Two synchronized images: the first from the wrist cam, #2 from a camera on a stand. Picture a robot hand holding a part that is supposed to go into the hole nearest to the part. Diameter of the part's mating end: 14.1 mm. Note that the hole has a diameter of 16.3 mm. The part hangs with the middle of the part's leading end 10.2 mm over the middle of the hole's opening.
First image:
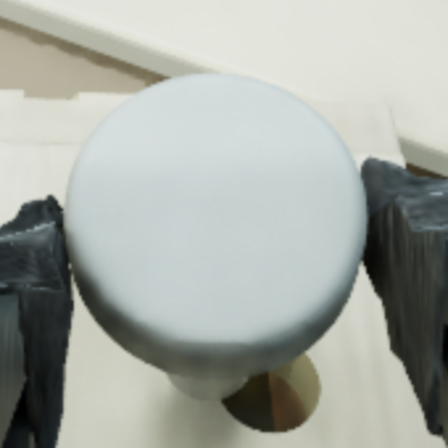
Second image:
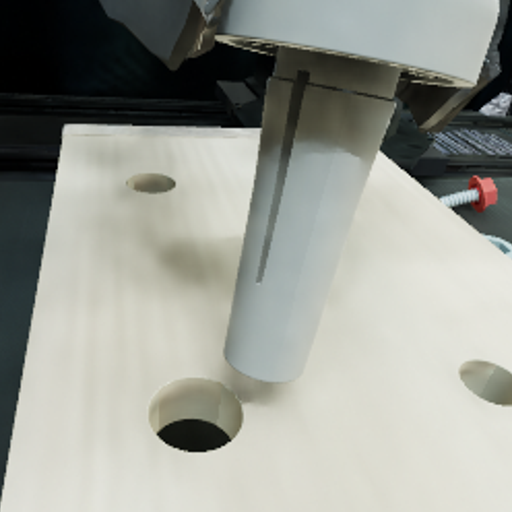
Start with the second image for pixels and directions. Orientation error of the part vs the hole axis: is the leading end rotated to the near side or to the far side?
Near side
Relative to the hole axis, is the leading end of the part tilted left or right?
Left
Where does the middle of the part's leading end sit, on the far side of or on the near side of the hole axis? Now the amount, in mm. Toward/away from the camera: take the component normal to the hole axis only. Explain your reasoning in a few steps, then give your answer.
The second image: leading end at [263, 360], hole at [195, 411]
The first image: leading end at [207, 354], hole at [268, 381]
Let g be the gap along the axis, d the offset away from the second image's camera, and s the offset to the right in the second image
s ≈ 10.1 mm
In the second image it looks 9.2 mm out along the axis: 0.65 g + 0.75 d - 0.07 s = 9.2
In the first image it looks 0.3 mm out along the axis: 0.48 g - 0.87 d - 0.1 s = 0.3
Solving: g = 10.4 mm, d = 4.2 mm
=> Far side, 4.2 mm
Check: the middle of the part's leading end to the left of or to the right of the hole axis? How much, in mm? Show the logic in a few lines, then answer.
Leading end at [263, 360], hole at [195, 411]
Gap along the axis ≈ 10.2 mm
Pushed straight in, it lands at [255, 402]
Its miss has a component of 57.9 px right
Scale that way ≈ 5.73 px/mm
Offset = 57.9 / 5.73 = 10.1 mm
=> Right, 10.1 mm
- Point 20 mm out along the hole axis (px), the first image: [292, 316]
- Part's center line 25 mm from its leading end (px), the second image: [299, 215]
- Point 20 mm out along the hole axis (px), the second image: [203, 321]
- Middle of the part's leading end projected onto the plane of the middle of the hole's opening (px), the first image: [198, 386]
